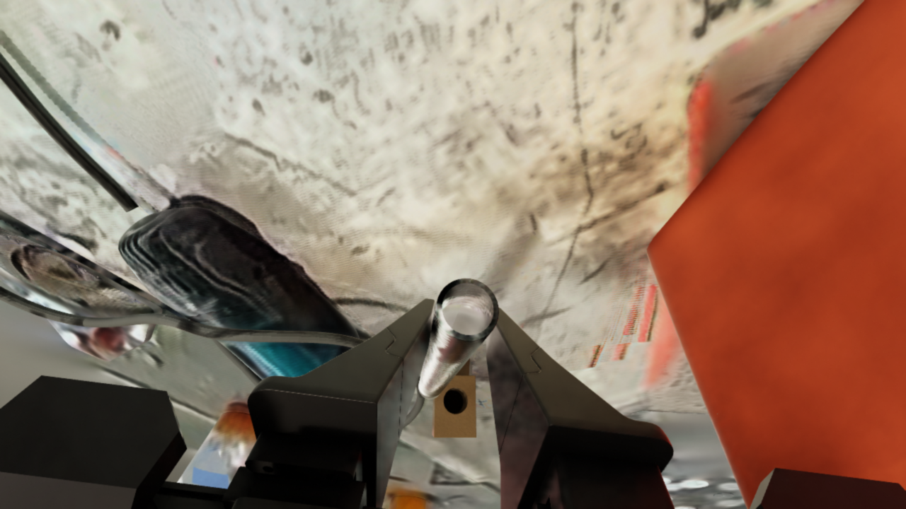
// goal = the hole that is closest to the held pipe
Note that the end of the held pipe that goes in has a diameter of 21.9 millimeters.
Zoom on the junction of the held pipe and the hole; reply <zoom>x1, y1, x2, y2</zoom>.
<zoom>370, 300, 500, 430</zoom>
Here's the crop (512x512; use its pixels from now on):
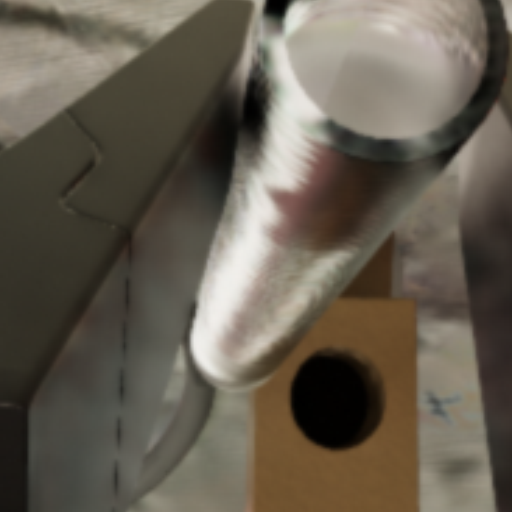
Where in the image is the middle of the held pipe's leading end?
(237, 341)
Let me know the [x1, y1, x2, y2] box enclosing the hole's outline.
[290, 346, 385, 449]
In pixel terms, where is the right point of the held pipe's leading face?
(285, 342)
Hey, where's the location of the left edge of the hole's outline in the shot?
(289, 397)
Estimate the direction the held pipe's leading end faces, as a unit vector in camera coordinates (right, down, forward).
[-0.10, 0.41, 0.90]
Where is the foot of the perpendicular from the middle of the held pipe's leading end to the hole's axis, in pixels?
(344, 395)
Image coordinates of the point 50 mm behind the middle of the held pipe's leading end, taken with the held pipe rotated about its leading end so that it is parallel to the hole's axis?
(245, 325)
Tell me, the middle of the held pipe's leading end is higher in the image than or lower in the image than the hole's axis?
higher
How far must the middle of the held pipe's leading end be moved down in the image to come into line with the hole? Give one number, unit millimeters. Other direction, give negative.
11.5
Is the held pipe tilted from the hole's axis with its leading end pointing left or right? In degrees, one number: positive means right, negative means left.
-1
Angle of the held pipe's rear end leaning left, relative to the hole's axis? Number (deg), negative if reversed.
-1
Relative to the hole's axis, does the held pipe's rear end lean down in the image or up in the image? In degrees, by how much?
up, 2°
